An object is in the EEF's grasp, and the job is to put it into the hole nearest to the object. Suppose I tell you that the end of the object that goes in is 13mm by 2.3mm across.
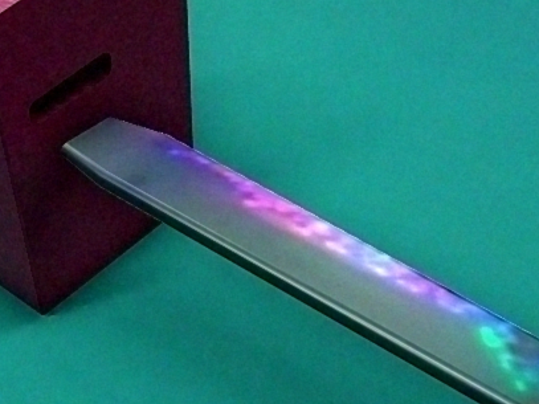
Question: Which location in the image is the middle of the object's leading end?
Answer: (87, 135)
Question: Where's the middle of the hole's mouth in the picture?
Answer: (71, 88)
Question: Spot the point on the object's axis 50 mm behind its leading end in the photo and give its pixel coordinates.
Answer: (434, 329)
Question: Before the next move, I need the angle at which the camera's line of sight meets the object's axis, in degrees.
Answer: 57°
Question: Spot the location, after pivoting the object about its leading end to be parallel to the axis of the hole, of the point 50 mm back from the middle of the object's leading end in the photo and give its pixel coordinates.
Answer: (426, 319)
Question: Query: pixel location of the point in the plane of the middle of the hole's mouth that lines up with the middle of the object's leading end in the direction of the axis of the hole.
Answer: (72, 127)
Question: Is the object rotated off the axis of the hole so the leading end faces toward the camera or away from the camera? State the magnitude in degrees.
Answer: Toward, 6°
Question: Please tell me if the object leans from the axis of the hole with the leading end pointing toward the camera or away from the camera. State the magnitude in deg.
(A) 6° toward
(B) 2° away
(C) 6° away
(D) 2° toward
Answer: A
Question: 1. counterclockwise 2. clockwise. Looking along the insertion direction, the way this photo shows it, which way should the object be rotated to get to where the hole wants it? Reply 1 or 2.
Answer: 1
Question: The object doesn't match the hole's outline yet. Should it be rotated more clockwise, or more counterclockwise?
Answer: It should be rotated more counterclockwise.
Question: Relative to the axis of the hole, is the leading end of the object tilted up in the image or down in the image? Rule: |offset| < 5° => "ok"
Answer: ok
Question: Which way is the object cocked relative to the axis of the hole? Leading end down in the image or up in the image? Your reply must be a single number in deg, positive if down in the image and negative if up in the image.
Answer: -1
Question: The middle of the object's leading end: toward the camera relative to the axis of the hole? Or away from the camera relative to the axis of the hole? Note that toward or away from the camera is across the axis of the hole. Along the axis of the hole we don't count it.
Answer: Away
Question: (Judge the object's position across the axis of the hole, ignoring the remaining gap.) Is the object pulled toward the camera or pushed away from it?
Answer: pushed
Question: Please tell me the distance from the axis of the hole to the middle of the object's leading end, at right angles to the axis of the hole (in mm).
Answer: 5.6 mm
